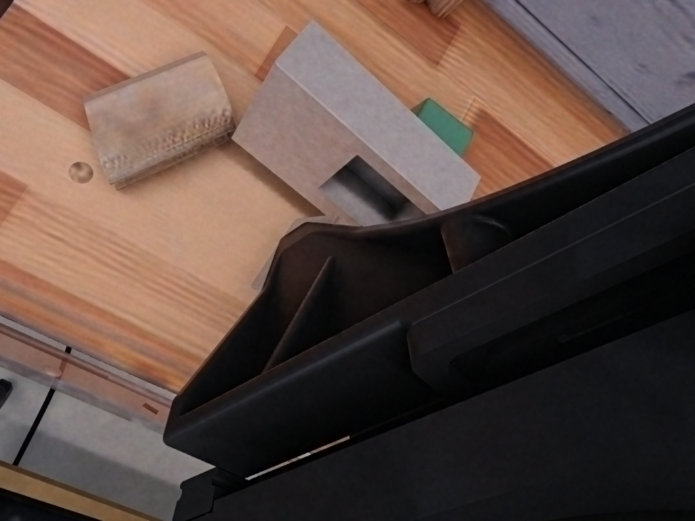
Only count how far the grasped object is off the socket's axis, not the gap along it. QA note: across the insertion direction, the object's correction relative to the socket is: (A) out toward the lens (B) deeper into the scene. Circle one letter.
B

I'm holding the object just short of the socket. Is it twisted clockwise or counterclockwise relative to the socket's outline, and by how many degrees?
Clockwise, 12 degrees.

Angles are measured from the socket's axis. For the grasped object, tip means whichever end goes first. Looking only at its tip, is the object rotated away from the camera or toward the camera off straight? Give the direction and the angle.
Toward the camera, 9°

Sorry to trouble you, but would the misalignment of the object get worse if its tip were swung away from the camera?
No

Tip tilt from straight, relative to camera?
9° toward the camera.
